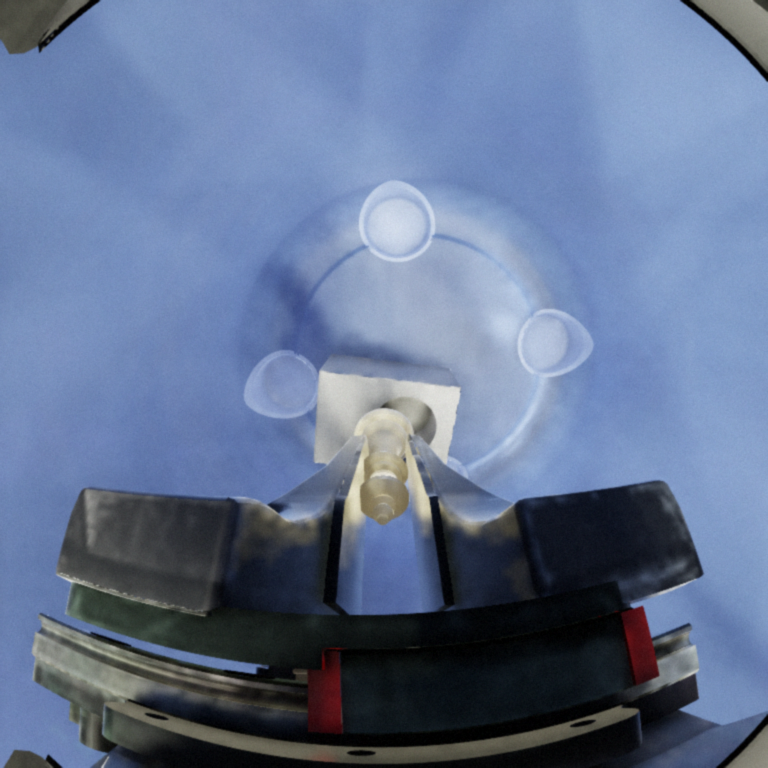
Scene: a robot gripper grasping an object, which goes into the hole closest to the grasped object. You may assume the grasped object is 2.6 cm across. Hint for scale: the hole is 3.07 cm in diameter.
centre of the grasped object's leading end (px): (384, 435)
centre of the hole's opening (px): (404, 427)
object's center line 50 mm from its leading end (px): (383, 500)
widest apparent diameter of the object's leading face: 59 px
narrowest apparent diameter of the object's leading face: 53 px
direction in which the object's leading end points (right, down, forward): [0.01, -0.29, 0.96]
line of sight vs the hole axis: 23 deg
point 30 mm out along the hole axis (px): (407, 455)
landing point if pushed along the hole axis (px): (384, 422)
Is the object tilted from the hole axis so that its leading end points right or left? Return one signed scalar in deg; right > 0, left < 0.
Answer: 0
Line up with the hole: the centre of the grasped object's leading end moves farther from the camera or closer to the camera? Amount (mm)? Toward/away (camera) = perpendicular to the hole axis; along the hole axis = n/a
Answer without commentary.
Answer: farther, 3.1 mm
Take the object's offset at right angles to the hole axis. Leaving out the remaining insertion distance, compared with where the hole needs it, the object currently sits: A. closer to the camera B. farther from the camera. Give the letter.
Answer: A
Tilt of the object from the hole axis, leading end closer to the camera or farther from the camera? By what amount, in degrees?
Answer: closer, 1 deg
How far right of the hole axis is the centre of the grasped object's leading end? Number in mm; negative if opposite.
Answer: -9.5
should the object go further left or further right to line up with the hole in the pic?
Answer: further right
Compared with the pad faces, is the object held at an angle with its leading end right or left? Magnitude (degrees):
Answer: 0 deg
